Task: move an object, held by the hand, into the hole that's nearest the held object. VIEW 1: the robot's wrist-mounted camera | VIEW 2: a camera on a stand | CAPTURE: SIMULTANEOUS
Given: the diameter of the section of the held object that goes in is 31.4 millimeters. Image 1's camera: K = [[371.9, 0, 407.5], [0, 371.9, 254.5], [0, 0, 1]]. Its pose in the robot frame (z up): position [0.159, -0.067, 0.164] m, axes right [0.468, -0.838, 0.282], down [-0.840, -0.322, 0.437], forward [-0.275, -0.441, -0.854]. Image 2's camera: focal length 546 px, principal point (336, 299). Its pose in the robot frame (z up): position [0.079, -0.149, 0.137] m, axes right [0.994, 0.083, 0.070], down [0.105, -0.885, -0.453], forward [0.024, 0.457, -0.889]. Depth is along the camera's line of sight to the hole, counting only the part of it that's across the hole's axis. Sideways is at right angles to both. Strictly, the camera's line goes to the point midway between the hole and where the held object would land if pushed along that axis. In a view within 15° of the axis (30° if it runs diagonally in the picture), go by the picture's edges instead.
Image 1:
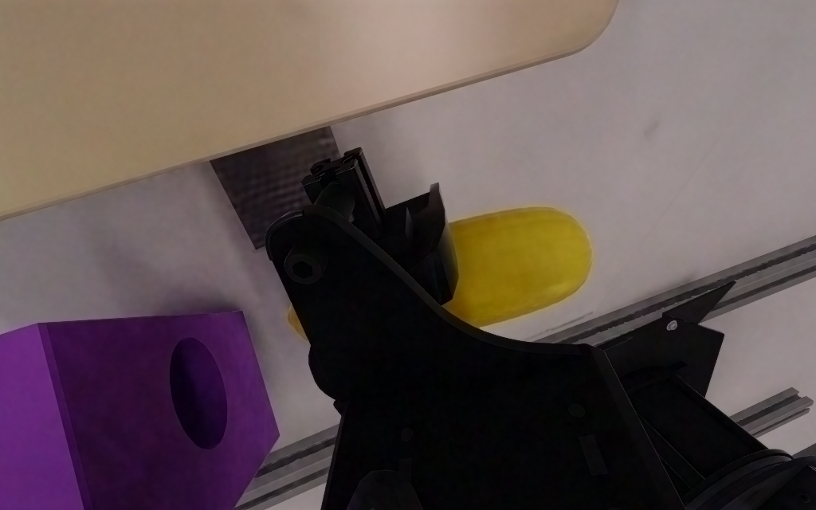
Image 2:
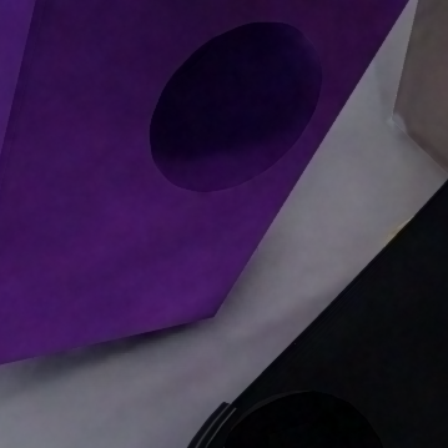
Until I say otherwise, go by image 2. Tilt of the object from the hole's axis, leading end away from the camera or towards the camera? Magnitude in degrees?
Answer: away, 12°
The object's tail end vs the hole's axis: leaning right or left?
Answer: right
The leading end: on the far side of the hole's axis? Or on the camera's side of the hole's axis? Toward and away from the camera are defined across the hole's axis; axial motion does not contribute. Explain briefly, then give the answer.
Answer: Image 2: leading end at (390, 236), hole at (242, 116)
Image 1: leading end at (289, 319), hole at (201, 390)
Let g be the gap along the axis, d the offset away from image 2's camera, and s the offset to the right in image 2
s ≈ 5.6 mm
In image 2 it looks 31.0 mm out along the axis: 0.77 g + 0.63 d - 0.02 s = 31.0
In image 1 it looks -12.3 mm across the axis (down is positive): -0.92 d - 0.4 s = -12.3
Solving: g = 31.5 mm, d = 10.9 mm
Final answer: far side
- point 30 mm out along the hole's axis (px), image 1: (296, 356)
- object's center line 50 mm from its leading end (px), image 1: (435, 280)
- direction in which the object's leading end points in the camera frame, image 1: [-0.95, 0.26, 0.16]
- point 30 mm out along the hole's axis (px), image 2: (343, 235)
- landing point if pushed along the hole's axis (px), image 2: (289, 124)
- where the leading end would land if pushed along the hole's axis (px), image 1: (191, 352)
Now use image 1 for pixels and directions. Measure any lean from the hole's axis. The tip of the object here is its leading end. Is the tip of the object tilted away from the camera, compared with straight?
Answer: Yes
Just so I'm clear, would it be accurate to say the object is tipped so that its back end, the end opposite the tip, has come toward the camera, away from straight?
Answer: Yes
